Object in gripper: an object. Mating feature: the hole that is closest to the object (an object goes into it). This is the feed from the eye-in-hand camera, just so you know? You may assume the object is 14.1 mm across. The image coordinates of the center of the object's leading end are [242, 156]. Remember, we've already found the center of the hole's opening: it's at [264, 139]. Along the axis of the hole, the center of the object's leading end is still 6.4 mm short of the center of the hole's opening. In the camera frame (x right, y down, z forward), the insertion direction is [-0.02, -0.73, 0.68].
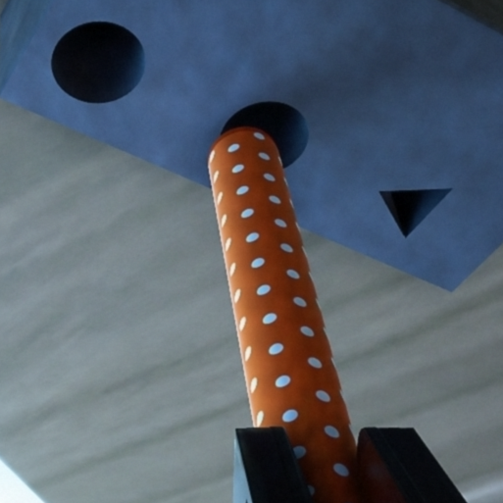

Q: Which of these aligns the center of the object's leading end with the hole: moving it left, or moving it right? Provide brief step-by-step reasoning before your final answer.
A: Leading end at [242, 156], hole at [264, 139]
Gap along the axis ≈ 6.4 mm
Pushed straight in, it lands at [238, 137]
Its miss has a component of 24.3 px left
Scale that way ≈ 4.97 px/mm
Offset = 24.3 / 4.97 = 4.9 mm
Final answer: right
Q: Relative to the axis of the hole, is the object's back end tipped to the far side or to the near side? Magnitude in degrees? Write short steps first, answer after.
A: If it were straight, the object would be seen about 38° from end-on
It's seen about 32° from end-on
Its back end leans 38 - 32 = 6° to the near side, so its leading end points to the far side
Final answer: near side, 6°
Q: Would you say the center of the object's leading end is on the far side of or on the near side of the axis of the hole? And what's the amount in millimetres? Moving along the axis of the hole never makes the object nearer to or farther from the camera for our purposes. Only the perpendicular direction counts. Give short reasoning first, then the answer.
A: Leading end at [242, 156], hole at [264, 139]
Gap along the axis ≈ 6.4 mm
Pushed straight in, it lands at [238, 137]
Its miss has a component of 7.4 px to the near side
Scale that way ≈ 3.94 px/mm
Offset = 7.4 / 3.94 = 1.9 mm
Final answer: near side, 1.9 mm
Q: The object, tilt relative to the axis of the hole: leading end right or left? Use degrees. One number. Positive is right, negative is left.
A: -1
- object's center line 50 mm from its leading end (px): [275, 308]
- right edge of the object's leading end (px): [276, 148]
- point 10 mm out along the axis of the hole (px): [270, 169]
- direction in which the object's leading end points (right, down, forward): [-0.01, -0.65, 0.76]
